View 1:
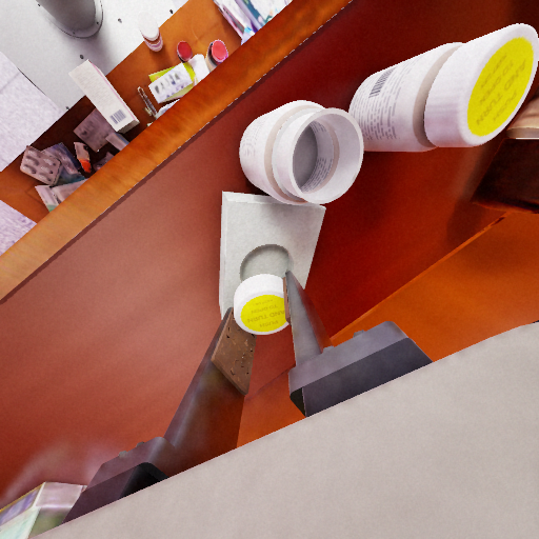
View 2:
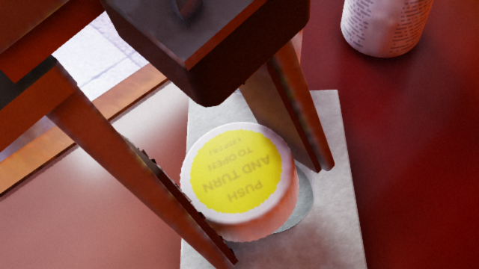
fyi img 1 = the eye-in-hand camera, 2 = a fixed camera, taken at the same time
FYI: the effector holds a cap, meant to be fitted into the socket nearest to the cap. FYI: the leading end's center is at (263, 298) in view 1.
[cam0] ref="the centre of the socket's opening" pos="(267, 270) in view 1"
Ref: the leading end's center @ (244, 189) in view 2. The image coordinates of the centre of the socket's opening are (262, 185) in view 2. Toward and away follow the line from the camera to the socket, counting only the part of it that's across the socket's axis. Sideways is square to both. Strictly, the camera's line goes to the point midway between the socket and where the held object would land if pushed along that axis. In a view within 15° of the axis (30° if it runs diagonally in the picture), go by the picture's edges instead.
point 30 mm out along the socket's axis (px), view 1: (282, 295)
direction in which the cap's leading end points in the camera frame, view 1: [-0.13, -0.53, 0.84]
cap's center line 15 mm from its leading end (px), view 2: (235, 169)
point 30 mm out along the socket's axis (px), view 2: (262, 142)
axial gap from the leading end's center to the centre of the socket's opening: 17 mm
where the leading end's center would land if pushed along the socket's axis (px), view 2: (245, 211)
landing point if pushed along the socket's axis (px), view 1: (256, 283)

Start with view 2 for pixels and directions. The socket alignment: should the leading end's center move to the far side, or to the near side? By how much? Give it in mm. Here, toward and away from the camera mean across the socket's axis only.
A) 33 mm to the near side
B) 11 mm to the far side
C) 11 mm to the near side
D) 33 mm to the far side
B

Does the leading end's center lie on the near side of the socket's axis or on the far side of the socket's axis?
near side

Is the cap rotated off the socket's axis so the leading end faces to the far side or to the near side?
far side

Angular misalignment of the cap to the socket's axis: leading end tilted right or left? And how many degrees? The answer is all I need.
right, 9°

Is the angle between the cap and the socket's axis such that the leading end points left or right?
right

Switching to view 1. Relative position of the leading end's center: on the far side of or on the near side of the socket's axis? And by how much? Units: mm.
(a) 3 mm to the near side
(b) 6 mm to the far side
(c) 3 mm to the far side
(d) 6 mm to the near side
b
